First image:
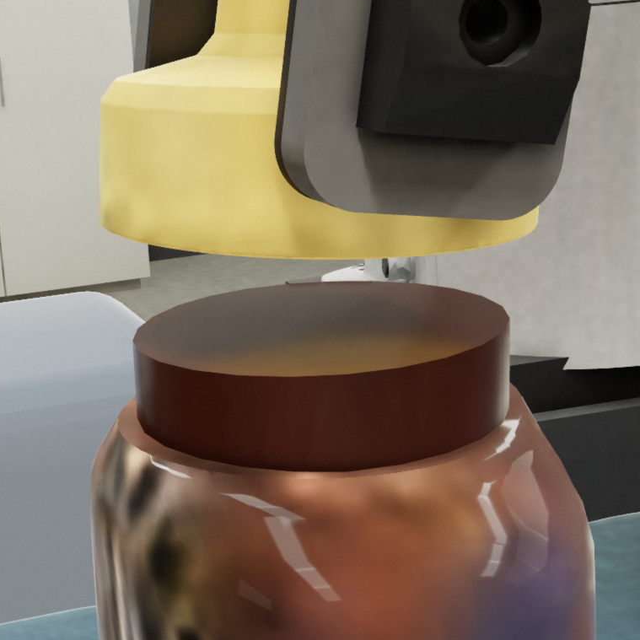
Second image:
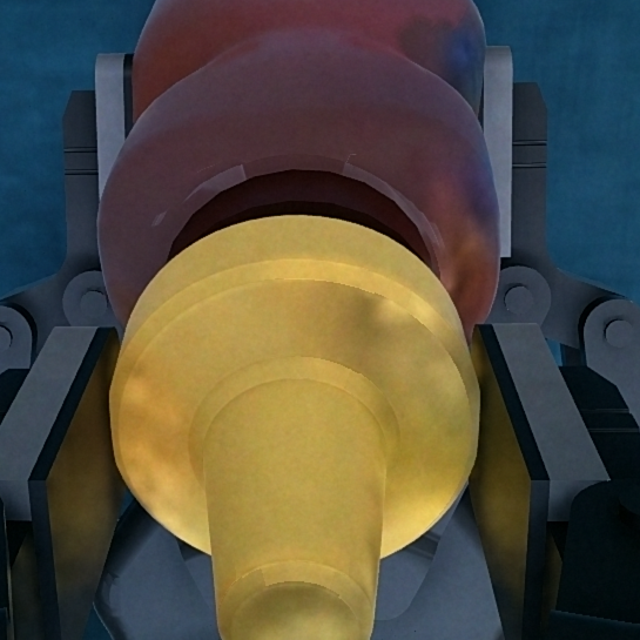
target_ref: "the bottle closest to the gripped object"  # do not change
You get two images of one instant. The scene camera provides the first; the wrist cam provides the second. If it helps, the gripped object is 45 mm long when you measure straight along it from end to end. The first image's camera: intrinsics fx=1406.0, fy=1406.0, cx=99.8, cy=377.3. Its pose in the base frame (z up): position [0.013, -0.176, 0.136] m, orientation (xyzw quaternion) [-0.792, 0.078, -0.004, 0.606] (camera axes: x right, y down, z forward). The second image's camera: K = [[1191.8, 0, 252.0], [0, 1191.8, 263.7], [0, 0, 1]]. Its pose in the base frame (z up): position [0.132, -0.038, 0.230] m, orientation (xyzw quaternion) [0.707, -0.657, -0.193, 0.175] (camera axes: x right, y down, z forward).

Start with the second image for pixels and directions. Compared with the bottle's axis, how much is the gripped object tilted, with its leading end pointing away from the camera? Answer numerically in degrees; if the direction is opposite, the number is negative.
3
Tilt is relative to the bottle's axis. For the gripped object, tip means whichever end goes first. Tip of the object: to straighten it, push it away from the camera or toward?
Toward
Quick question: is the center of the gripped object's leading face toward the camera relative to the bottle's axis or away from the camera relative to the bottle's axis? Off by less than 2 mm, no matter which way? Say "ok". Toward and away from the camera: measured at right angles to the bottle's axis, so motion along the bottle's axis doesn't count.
ok
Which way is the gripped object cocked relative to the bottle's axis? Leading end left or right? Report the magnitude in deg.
Left, 1°
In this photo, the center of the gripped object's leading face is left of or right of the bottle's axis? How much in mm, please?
Left, 0.3 mm
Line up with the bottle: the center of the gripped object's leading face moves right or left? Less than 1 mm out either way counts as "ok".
ok
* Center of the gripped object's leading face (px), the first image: (313, 224)
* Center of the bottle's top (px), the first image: (315, 321)
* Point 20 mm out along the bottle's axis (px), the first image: (305, 117)
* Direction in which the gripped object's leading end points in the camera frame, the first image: [0.04, 0.96, 0.27]
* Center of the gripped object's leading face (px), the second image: (294, 370)
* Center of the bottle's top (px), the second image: (298, 328)
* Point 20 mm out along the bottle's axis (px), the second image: (296, 425)
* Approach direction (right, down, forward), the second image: [0.04, -0.50, 0.86]
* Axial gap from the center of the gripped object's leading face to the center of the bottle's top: 9.6 mm
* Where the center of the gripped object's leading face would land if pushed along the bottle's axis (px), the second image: (295, 326)
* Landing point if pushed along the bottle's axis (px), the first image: (317, 319)
